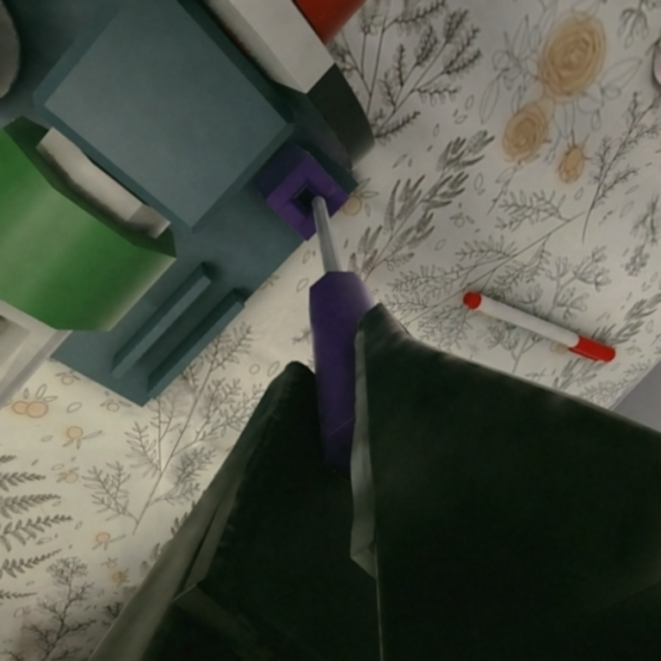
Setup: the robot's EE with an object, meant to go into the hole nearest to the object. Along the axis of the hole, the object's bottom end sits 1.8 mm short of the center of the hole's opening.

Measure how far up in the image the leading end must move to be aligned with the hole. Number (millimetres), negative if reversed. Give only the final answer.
0.4

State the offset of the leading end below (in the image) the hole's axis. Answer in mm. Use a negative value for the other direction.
0.4

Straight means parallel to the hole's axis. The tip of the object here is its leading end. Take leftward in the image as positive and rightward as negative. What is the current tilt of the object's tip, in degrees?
-11°

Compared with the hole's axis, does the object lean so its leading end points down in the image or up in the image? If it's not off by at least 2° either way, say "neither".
Up

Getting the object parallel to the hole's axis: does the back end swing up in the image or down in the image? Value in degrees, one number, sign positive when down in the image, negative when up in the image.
-3

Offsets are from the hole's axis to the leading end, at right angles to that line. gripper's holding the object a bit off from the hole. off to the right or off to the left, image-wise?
to the right

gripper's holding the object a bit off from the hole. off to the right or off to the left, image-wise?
to the right
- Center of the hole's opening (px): (308, 199)
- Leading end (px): (318, 200)
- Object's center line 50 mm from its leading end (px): (327, 247)
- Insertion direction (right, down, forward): [-0.27, -0.47, 0.84]
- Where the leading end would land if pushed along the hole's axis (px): (317, 199)
